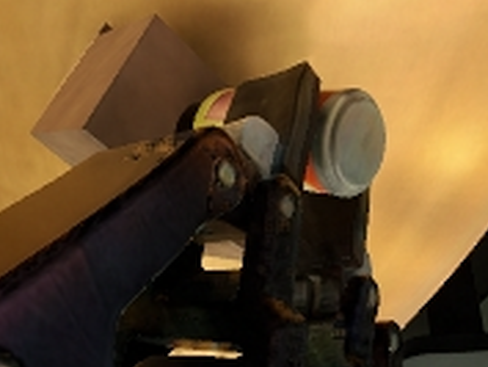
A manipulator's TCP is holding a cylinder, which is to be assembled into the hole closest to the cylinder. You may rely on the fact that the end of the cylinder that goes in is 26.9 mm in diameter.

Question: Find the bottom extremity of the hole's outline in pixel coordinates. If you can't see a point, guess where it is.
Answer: [213, 189]

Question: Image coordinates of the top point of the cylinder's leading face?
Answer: [225, 89]

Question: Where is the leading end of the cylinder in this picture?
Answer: [225, 131]

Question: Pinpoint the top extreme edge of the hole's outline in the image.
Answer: [206, 99]

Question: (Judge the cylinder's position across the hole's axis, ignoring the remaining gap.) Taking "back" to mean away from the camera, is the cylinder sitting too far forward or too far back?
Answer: too far back

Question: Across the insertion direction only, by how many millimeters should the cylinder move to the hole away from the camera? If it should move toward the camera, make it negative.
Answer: -4.2 mm

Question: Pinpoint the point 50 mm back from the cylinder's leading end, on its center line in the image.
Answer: [360, 143]

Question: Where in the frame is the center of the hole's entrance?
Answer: [210, 144]

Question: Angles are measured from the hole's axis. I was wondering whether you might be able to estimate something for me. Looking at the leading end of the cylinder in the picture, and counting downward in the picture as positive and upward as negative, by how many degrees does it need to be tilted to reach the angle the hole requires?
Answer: +8.2°

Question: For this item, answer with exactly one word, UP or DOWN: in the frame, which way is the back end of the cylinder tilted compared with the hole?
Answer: DOWN

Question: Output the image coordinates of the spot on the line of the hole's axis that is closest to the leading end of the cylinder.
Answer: [216, 144]

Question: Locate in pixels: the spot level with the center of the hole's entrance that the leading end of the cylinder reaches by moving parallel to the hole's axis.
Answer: [219, 132]

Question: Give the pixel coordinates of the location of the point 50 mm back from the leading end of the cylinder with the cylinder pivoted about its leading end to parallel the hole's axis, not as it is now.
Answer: [365, 113]

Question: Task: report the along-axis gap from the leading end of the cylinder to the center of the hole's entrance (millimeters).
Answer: 2.8 mm

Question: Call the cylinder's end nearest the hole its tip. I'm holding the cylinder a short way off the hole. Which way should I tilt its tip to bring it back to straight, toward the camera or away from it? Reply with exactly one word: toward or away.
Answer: toward

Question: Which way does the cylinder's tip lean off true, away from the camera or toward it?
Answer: Away

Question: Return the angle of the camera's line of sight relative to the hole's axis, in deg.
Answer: 42.6 degrees

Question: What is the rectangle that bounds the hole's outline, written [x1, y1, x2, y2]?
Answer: [173, 99, 242, 189]

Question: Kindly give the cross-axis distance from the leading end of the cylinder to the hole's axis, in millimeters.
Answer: 5.5 mm
